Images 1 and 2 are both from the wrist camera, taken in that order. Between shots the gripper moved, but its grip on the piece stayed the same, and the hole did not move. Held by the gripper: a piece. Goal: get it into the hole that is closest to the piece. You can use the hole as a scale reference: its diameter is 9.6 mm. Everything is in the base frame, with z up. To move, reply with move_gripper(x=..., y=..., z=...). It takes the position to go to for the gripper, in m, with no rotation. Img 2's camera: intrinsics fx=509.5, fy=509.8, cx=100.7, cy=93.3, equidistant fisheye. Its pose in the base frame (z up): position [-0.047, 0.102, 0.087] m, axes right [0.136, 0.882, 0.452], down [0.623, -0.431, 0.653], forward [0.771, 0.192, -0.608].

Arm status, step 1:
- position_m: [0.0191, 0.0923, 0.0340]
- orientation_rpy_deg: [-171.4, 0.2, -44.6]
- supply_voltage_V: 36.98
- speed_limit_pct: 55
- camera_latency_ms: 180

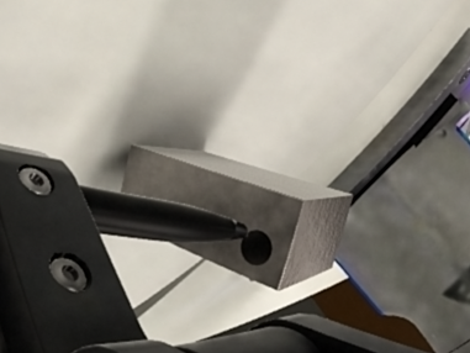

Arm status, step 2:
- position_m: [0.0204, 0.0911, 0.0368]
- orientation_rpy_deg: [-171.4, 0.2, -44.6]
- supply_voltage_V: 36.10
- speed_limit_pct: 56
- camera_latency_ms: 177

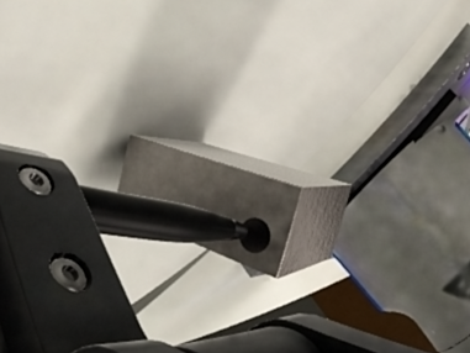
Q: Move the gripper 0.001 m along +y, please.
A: move_gripper(x=0.0204, y=0.0921, z=0.0368)

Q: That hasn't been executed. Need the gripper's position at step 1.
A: [0.0191, 0.0923, 0.0340]
